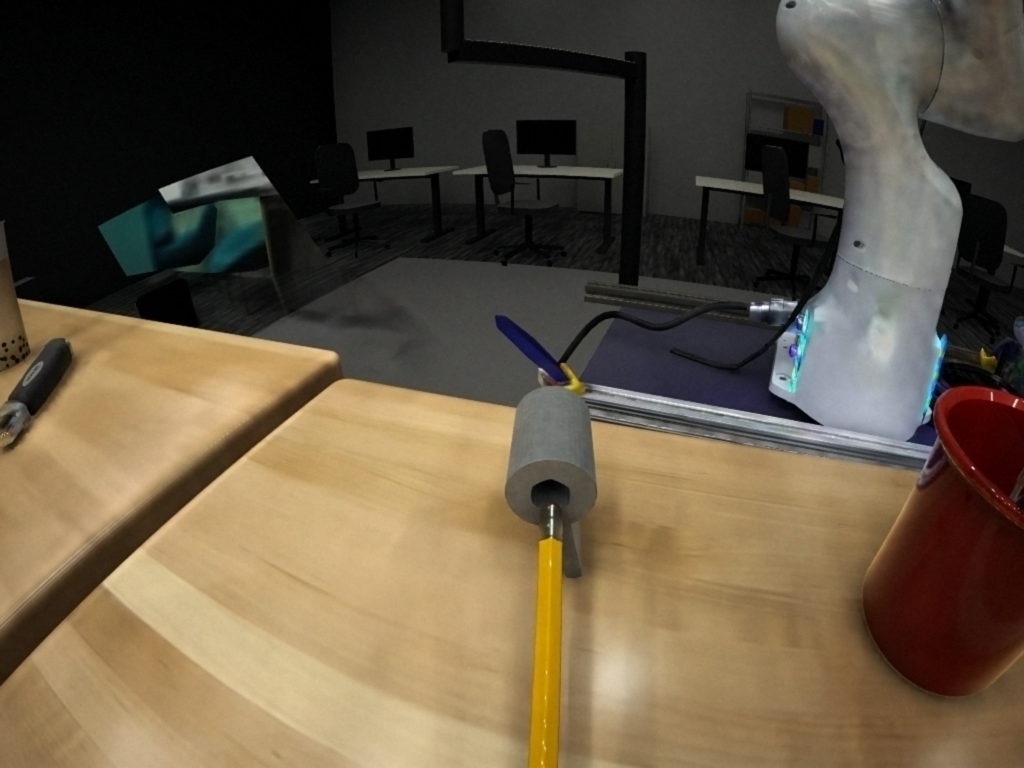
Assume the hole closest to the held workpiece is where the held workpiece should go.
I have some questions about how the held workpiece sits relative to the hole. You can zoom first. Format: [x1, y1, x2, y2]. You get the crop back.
[460, 440, 610, 590]
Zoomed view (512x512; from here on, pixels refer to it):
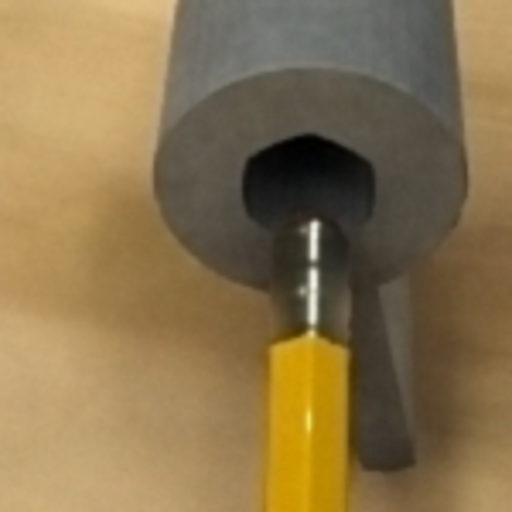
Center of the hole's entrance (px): (310, 189)
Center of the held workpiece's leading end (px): (310, 230)
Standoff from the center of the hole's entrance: 2 mm
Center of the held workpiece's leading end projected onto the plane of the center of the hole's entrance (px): (311, 215)
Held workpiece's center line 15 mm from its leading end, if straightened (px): (307, 347)
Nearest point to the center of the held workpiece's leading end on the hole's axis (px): (309, 204)

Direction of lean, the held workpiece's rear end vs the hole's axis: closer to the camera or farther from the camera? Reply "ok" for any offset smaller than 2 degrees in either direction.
Farther

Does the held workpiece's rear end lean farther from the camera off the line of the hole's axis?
Yes

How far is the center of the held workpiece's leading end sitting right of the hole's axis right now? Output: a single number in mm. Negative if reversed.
0

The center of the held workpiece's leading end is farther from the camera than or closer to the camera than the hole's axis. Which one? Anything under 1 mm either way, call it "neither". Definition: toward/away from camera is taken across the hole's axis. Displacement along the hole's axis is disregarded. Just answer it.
Farther

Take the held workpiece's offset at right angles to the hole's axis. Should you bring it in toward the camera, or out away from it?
In toward the camera
